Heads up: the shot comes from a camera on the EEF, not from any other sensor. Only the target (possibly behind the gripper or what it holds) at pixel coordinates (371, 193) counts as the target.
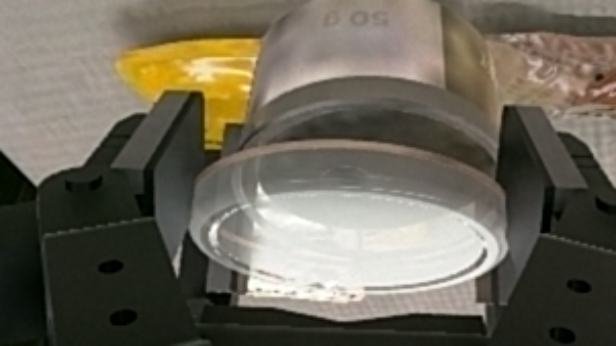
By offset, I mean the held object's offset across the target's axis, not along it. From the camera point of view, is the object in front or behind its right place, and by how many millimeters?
In front, 5.5 mm
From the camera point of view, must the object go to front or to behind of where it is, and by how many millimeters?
To behind, 5.5 mm
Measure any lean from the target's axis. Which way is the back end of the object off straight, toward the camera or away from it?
Away from the camera, by 10.2°.
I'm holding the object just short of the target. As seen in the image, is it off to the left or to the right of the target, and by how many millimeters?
To the left, 4.1 mm
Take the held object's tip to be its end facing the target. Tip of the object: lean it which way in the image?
Left
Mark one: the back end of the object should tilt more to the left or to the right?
right
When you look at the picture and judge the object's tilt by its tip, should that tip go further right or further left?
The tip should go further left.
